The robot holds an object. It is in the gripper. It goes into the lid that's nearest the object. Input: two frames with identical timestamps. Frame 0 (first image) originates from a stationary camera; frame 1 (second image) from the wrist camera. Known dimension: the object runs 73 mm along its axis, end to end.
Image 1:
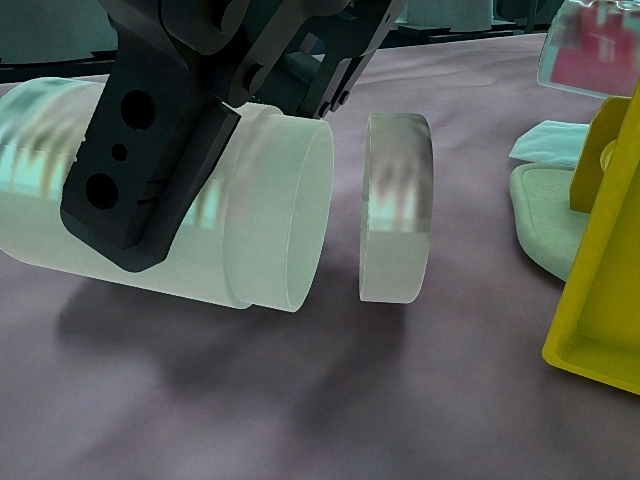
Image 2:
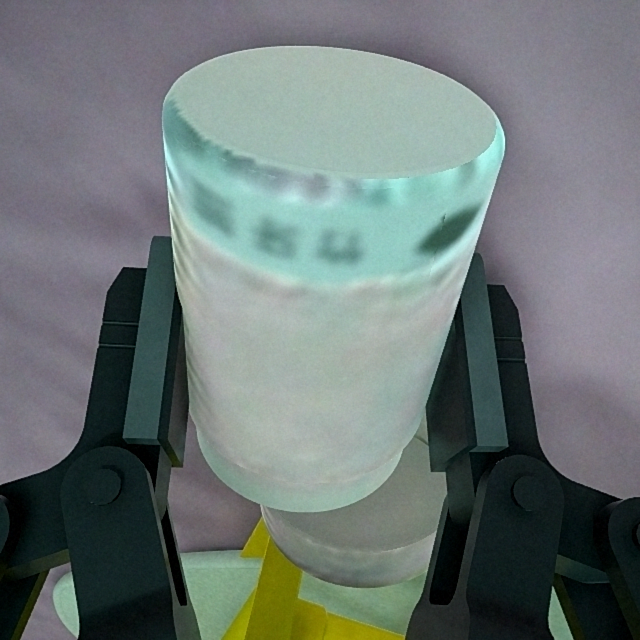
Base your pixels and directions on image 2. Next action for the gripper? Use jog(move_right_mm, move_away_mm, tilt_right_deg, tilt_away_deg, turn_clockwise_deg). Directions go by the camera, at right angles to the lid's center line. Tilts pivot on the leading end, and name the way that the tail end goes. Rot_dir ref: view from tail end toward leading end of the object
jog(13.2, -0.8, -8, 6, 0)
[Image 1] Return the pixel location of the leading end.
[313, 218]
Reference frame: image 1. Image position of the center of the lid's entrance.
[364, 208]
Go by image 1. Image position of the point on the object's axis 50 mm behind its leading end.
[128, 186]
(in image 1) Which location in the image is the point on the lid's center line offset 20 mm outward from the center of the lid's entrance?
[291, 205]
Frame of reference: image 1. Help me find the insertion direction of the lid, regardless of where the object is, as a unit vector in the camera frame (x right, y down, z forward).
[1.00, 0.05, -0.06]
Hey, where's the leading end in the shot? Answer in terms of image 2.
[301, 419]
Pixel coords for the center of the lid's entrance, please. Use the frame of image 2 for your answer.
[361, 458]
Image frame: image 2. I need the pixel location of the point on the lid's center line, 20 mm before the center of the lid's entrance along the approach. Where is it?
[361, 395]
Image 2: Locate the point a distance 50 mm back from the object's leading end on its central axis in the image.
[322, 232]
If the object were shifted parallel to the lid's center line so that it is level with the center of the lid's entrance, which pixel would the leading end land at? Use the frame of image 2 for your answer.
[305, 458]
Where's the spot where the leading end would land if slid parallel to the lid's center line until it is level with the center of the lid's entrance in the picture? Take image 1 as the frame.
[365, 220]
